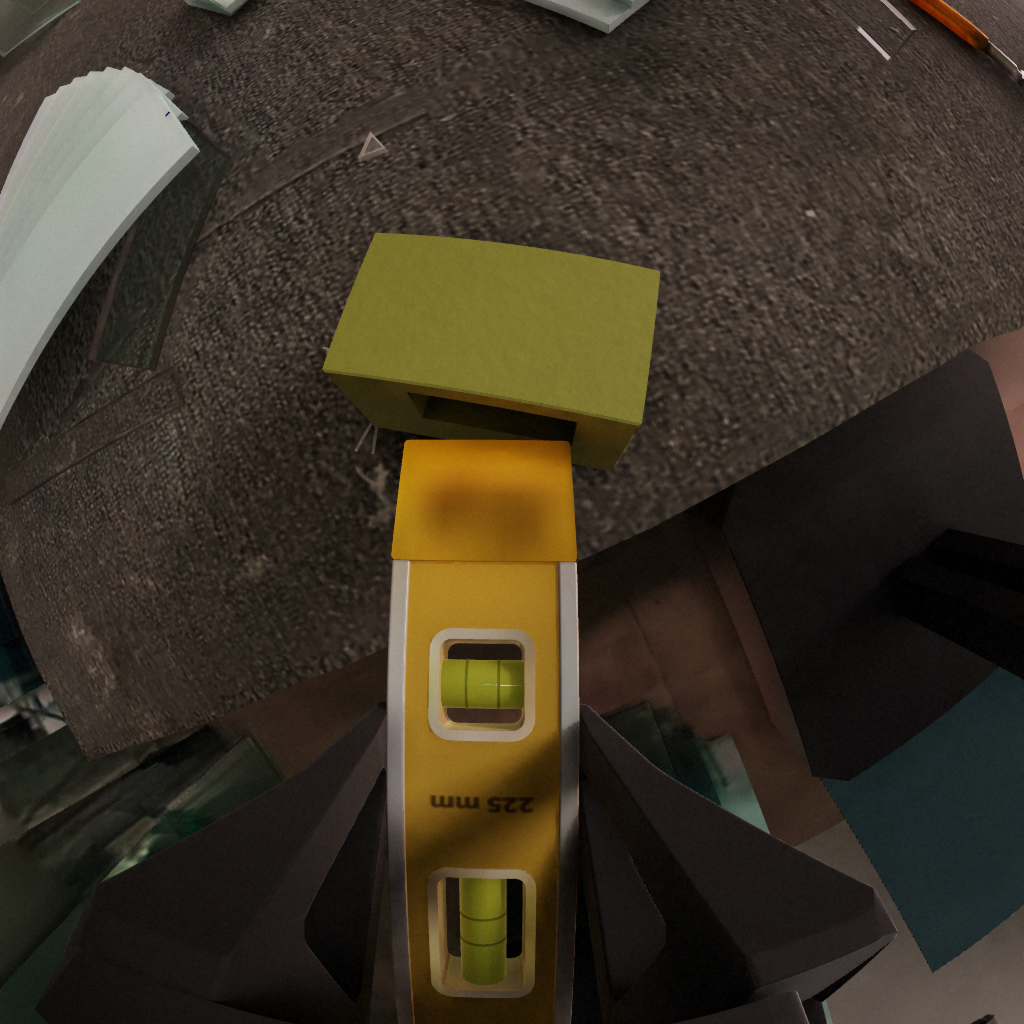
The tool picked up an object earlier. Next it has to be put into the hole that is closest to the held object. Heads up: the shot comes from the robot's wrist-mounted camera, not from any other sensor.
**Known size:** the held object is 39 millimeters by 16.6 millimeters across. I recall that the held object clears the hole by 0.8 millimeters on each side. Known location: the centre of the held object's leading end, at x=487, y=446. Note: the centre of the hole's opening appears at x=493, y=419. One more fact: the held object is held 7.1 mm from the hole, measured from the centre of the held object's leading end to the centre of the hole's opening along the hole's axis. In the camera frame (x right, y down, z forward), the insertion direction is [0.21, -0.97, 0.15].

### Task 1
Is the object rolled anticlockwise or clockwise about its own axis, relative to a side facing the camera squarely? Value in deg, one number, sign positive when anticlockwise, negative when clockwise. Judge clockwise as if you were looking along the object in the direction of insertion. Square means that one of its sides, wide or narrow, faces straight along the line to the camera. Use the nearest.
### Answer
2
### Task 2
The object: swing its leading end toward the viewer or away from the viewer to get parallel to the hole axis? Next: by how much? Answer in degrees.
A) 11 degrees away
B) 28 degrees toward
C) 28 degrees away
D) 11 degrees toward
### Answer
D
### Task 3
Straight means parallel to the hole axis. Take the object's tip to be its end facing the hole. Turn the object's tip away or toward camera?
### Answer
toward
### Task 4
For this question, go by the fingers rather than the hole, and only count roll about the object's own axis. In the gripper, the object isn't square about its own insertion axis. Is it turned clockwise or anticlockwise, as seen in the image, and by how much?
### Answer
anticlockwise, 2°
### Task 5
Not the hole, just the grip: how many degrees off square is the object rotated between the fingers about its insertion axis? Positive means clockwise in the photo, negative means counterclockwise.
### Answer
-2°
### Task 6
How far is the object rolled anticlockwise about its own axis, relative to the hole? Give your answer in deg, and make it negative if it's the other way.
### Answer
-3
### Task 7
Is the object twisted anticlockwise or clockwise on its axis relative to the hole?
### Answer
clockwise
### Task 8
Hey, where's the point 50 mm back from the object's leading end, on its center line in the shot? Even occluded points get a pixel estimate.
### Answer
x=483, y=659
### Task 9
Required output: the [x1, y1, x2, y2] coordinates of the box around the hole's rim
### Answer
[406, 392, 577, 445]
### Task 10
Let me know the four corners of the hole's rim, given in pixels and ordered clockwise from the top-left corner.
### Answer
x=406, y=392, x=577, y=422, x=572, y=445, x=422, y=417
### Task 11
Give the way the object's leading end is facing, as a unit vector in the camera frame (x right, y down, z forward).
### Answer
[0.00, -0.95, 0.31]
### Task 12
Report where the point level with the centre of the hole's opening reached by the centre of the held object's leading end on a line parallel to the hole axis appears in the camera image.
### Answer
x=493, y=419
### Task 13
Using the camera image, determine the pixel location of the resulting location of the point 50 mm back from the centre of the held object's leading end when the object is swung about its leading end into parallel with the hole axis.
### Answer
x=441, y=651
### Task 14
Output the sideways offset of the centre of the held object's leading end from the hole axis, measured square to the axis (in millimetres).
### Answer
0.2 mm
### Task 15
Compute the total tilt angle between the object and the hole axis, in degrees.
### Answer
15 degrees
